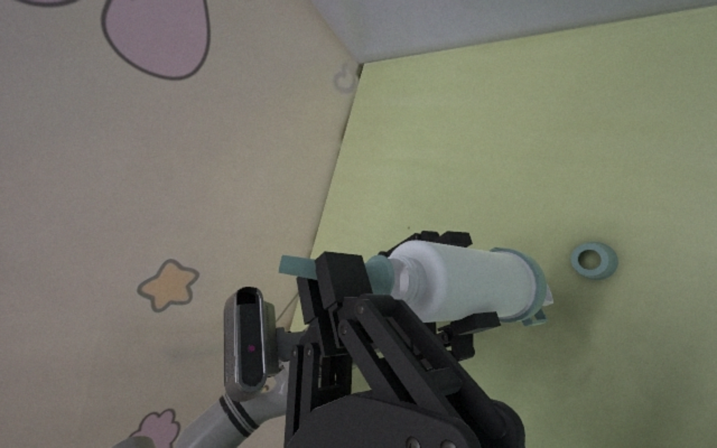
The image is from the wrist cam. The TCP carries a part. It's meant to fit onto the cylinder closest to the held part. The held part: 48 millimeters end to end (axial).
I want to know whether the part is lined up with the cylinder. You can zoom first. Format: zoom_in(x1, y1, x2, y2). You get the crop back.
zoom_in(250, 150, 530, 430)
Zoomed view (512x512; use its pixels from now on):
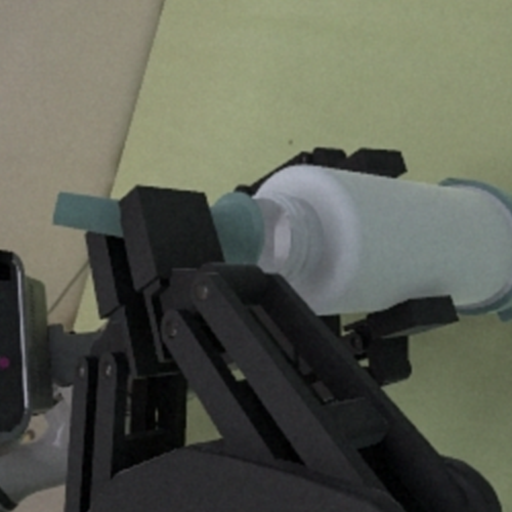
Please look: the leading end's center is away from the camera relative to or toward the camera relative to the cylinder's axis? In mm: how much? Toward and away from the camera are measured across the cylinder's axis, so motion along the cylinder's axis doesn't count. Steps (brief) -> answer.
Leading end at (233, 236), cylinder at (260, 236)
Gap along the axis ≈ 17.0 mm
Pushed straight on, it lands at (280, 239)
Its miss has a component of 20.6 px toward the camera
Scale that way ≈ 2.8 px/mm
Offset = 20.6 / 2.8 = 7.4 mm
Answer: Toward, 7.4 mm
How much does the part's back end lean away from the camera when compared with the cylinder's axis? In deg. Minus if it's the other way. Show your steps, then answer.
If it were straight, the part would be seen about 46° from end-on
It's seen about 50° from end-on
Its back end leans 50 - 46 = 4° away from the camera, so its leading end points toward the camera
Answer: 4
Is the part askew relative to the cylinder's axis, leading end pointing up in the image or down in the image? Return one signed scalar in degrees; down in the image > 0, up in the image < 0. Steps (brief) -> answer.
Leading end at (233, 236)
30 mm back along its center line: (127, 219)
If it were straight, that would be at (130, 230)
The difference has a component of 10.7 px up in the image
At about 4.78 px/mm, that's 10.7 / 4.78 = 2.2 mm
Its back end leans asin(2.2 / 30) = 4° that way, so its leading end points down in the image
Answer: 4
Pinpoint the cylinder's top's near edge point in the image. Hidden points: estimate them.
(294, 239)
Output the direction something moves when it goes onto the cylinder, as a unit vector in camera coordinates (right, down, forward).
[0.76, 0.15, 0.63]
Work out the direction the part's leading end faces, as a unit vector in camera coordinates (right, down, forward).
[0.79, 0.22, 0.58]
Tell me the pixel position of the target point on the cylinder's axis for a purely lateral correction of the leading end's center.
(213, 233)
